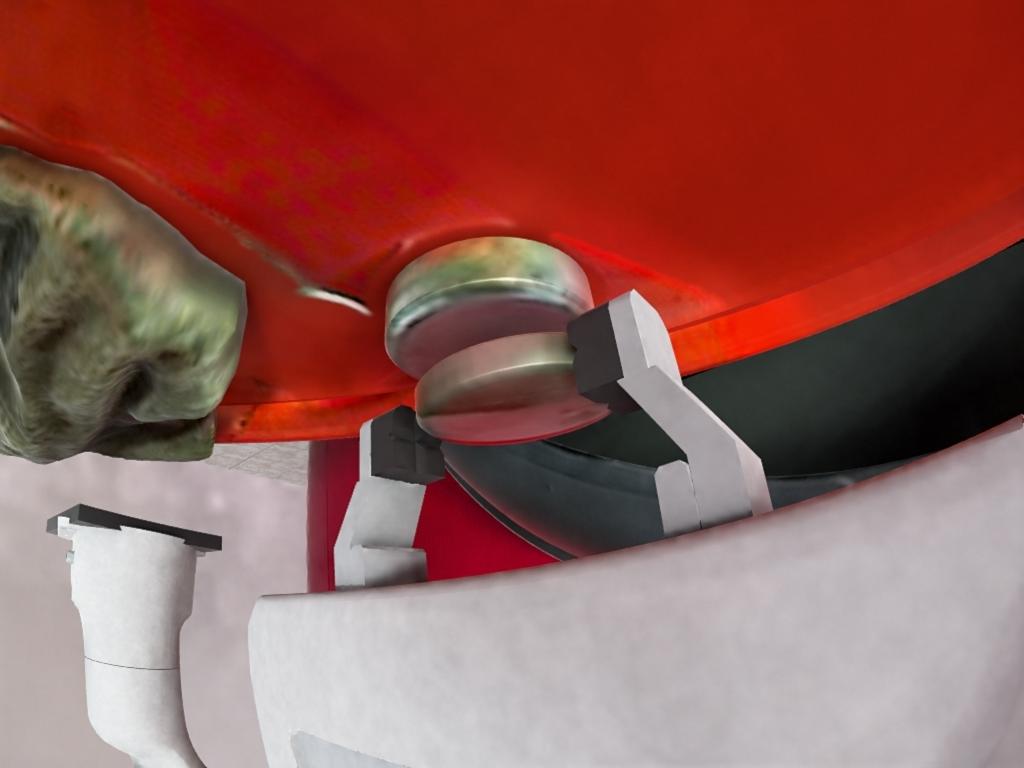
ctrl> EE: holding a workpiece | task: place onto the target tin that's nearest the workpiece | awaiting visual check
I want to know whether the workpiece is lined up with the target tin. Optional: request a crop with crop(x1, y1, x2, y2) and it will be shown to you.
crop(310, 130, 710, 530)
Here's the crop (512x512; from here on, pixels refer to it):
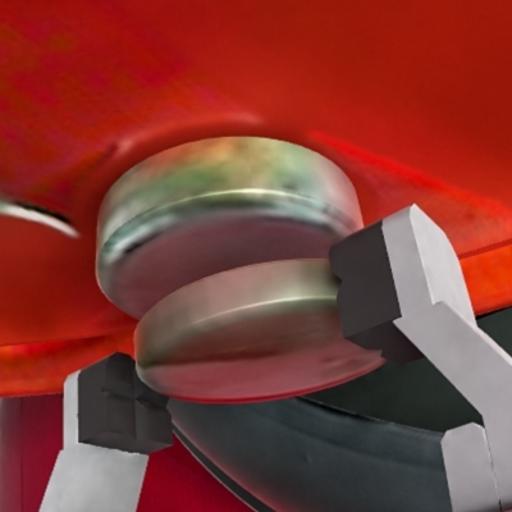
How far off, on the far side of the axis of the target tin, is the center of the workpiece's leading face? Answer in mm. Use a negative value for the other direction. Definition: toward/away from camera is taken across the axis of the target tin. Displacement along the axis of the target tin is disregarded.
-0.4
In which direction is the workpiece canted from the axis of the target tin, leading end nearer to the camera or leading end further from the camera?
nearer
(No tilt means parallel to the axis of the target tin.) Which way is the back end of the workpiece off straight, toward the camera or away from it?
Away from the camera, by 3.2°.
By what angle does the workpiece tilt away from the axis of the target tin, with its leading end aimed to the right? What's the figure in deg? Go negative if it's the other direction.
-2.7
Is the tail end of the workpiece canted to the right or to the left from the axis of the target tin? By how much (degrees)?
right, 2.7 deg
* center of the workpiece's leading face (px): [270, 323]
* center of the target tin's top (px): [233, 277]
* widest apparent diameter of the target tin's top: 273 px
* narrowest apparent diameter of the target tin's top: 140 px
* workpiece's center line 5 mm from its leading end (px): [274, 347]
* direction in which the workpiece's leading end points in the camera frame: [-0.15, -0.91, 0.38]
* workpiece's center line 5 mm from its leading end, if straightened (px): [273, 346]
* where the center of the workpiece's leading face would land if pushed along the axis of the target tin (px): [264, 273]
